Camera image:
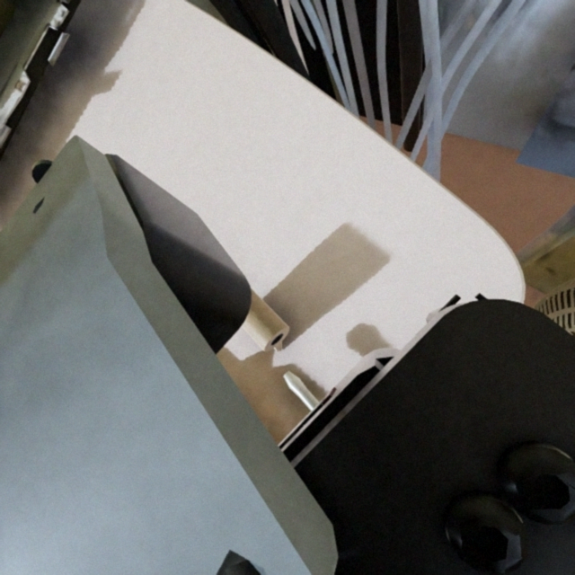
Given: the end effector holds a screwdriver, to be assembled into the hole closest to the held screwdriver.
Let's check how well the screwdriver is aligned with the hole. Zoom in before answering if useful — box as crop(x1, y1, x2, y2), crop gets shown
crop(220, 320, 320, 420)
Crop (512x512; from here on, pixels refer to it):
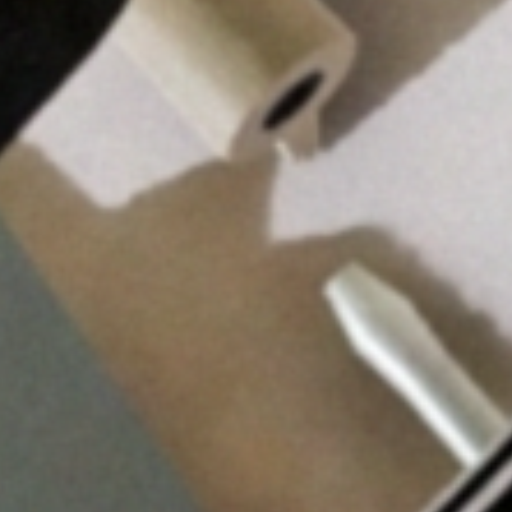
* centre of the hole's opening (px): (293, 101)
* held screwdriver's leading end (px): (339, 277)
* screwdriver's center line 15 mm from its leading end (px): (470, 425)
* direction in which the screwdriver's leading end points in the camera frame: [-0.66, -0.65, 0.36]
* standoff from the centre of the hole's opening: 11.6 mm
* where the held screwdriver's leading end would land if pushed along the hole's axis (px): (244, 171)
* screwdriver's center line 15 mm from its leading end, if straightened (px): (472, 424)

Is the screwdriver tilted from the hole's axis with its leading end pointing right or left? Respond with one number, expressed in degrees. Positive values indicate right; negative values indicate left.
1

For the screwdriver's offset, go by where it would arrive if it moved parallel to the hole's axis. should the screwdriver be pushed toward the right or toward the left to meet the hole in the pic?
toward the right

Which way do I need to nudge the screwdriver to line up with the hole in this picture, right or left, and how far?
Right, 6.7 mm

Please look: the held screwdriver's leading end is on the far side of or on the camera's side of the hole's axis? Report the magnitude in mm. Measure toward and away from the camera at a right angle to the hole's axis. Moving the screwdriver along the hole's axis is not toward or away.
far side, 5.2 mm

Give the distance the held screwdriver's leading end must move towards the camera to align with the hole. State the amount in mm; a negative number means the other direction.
5.2
